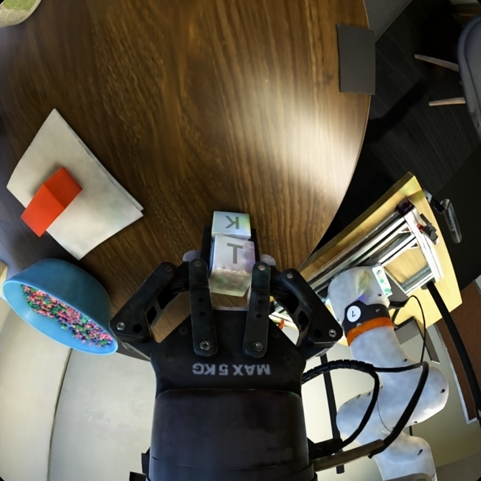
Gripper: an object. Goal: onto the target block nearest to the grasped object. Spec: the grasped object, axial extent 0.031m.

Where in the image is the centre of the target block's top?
[229, 248]
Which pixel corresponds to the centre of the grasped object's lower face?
[229, 250]
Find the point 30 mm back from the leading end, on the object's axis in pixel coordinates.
[229, 283]
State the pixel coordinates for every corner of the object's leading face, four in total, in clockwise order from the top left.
[215, 233], [254, 241], [242, 265], [207, 258]
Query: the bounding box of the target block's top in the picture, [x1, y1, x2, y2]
[210, 232, 251, 262]
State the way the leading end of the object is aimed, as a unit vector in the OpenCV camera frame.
[-0.01, -0.72, 0.70]
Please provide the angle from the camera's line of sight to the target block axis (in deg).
44°
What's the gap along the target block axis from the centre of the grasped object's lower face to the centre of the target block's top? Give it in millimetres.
3 mm
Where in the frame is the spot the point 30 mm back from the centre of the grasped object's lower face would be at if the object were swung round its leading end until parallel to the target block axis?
[229, 281]
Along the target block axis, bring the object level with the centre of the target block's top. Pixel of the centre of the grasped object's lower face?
[229, 247]
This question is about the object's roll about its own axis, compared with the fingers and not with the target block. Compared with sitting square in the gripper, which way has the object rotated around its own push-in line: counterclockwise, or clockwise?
It has rotated clockwise, by 11 degrees.
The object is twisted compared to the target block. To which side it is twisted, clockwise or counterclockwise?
Clockwise
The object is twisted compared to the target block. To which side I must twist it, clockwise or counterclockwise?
Counterclockwise
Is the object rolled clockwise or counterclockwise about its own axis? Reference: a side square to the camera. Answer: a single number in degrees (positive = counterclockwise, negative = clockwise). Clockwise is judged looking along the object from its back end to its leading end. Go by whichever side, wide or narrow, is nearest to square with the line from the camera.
-14
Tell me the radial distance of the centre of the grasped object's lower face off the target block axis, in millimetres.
0 mm
